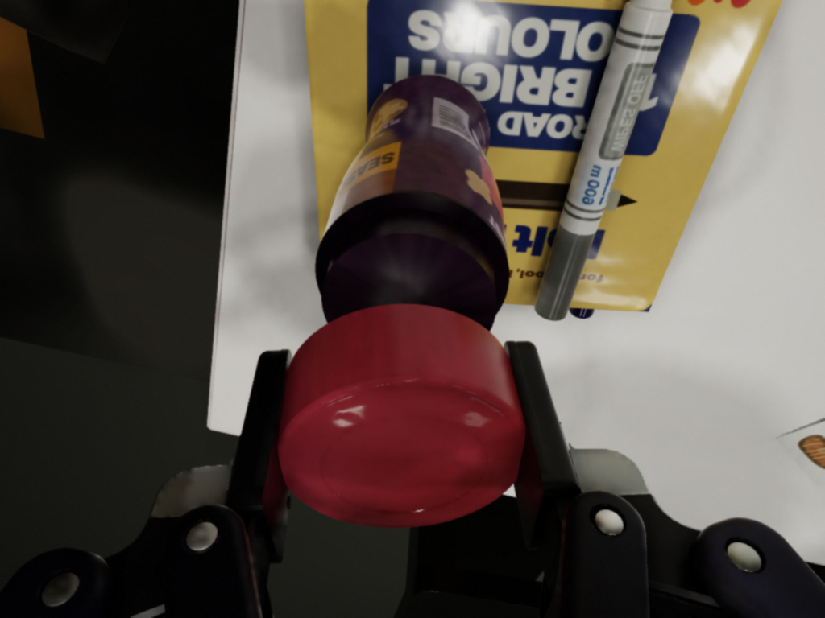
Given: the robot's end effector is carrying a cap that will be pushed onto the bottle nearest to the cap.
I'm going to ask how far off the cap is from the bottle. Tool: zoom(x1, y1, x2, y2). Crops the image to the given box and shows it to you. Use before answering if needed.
zoom(240, 150, 610, 520)
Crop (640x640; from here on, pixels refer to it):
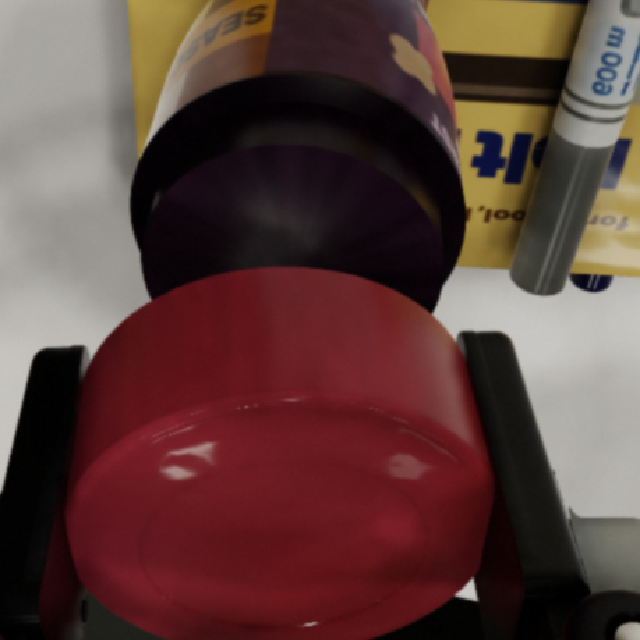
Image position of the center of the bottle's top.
(291, 274)
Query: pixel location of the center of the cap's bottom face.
(277, 412)
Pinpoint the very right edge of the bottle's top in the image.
(443, 291)
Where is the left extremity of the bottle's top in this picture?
(139, 257)
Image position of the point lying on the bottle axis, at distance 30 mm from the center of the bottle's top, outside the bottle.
(273, 438)
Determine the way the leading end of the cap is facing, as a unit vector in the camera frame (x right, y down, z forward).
[-0.06, -0.65, 0.76]
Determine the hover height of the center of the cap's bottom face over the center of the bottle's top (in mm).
19
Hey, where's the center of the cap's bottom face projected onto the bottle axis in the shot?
(280, 372)
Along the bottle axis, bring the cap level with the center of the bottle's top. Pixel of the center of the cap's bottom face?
(288, 313)
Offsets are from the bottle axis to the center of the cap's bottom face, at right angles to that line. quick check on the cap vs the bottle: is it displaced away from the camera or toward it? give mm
away from the camera, 7 mm
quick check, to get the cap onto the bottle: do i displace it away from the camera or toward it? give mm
toward the camera, 7 mm
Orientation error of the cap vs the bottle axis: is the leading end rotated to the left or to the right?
left
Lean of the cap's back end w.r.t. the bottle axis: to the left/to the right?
right
